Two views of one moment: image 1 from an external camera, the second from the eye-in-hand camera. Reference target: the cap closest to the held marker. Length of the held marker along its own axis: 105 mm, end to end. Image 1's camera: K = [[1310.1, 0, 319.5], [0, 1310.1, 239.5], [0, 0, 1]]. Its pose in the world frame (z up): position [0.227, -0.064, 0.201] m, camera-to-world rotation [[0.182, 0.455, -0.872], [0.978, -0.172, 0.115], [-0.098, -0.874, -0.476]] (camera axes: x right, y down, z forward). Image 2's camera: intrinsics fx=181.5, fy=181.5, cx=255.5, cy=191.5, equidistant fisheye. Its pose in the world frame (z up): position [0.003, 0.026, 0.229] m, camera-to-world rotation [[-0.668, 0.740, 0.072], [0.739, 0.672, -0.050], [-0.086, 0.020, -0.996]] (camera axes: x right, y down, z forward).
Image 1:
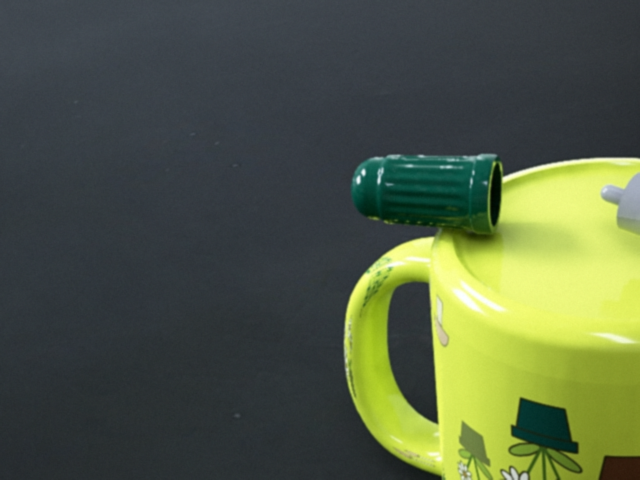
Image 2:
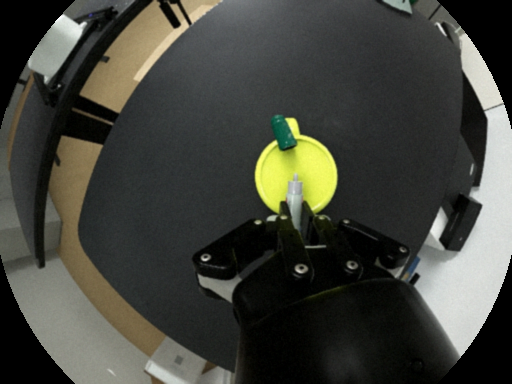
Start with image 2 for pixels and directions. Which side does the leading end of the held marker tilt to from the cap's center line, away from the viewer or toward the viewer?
Toward

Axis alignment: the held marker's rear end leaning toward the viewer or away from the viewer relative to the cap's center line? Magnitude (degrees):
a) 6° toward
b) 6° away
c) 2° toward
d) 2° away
d

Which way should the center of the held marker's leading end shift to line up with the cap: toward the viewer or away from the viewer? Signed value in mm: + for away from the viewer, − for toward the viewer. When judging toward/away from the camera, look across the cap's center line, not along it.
4.4

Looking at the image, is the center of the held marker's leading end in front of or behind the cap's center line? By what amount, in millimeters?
In front, 4.4 mm
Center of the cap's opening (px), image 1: x=495, y=194
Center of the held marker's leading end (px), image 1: x=601, y=190
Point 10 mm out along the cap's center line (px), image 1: x=538, y=196
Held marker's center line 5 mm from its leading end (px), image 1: x=621, y=197
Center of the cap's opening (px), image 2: x=288, y=148
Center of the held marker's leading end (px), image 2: x=295, y=173
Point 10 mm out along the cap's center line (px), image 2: x=292, y=157
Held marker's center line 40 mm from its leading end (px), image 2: x=293, y=215
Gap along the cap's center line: 24.6 mm
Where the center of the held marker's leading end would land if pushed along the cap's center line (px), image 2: x=286, y=148
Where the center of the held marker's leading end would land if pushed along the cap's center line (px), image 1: x=492, y=185
